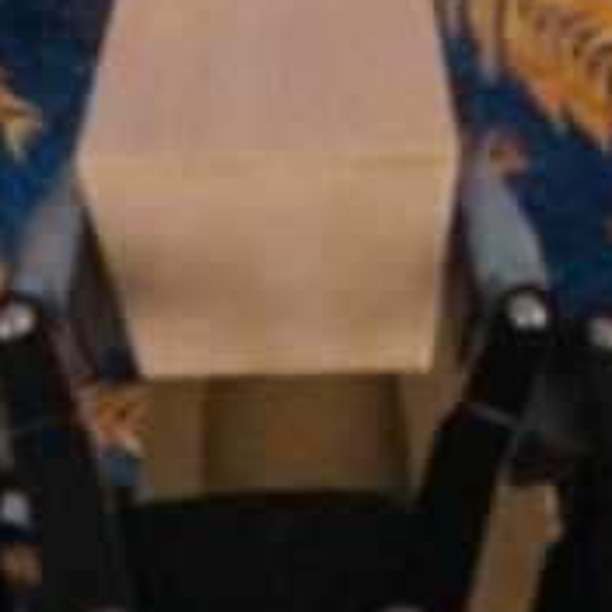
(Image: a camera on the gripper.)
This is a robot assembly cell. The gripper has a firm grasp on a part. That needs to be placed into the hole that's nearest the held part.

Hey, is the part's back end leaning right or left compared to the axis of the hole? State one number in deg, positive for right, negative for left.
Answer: 0
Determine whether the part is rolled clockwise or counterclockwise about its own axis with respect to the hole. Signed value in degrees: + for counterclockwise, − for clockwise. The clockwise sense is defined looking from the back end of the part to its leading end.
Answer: -2
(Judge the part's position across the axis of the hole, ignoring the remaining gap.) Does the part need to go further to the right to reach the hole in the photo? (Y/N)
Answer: Y
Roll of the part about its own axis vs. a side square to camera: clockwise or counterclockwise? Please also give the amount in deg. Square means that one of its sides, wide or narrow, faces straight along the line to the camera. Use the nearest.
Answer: Clockwise, 4°
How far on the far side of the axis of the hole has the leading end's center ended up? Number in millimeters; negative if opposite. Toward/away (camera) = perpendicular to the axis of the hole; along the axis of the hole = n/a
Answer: 5.7
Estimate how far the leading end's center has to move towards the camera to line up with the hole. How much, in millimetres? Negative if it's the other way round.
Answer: 5.7
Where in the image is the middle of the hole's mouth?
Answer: (303, 439)
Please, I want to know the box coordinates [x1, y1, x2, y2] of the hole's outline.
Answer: [189, 347, 424, 547]
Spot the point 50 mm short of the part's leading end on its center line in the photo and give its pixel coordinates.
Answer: (273, 90)
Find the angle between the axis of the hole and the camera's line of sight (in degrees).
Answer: 29°
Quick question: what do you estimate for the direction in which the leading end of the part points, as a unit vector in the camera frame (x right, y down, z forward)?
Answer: [0.02, 0.65, 0.76]
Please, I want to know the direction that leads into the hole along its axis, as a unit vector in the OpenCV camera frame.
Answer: [0.01, 0.65, 0.76]
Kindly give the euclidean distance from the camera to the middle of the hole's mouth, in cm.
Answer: 25.1 cm
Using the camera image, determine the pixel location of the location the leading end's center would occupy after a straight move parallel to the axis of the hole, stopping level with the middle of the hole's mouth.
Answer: (297, 421)
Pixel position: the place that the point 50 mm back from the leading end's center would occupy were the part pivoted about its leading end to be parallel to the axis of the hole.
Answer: (275, 91)
